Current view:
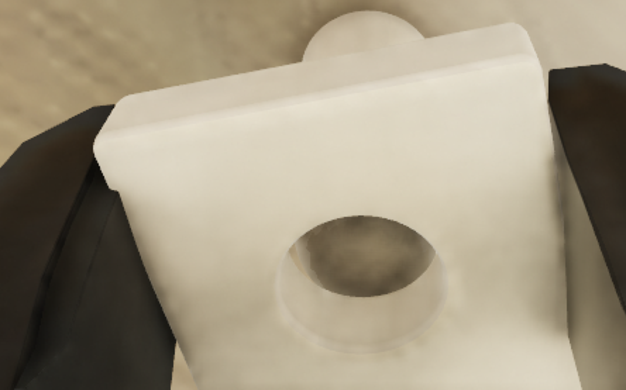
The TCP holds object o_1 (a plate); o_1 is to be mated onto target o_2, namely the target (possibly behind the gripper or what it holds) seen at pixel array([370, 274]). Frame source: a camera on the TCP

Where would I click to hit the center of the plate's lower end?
[366, 232]

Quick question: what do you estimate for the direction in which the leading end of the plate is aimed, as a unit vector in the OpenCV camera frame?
[-0.05, -0.45, 0.89]

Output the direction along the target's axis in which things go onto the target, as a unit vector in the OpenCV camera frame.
[-0.06, -0.45, 0.89]

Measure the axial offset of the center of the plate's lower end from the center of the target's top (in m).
0.004 m

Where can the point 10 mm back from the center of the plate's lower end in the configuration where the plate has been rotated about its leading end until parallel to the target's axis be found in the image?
[367, 287]

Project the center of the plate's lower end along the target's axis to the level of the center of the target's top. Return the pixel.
[366, 212]

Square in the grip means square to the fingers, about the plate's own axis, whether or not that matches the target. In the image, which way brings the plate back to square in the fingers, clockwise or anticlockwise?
clockwise

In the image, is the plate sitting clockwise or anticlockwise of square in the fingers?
anticlockwise

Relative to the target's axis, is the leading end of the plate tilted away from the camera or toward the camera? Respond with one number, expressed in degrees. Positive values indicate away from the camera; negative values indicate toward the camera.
0

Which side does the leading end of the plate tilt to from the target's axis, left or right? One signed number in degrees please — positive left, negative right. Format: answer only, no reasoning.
-1

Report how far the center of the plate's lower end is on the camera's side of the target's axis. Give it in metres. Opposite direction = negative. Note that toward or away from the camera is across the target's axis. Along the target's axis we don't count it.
0.009
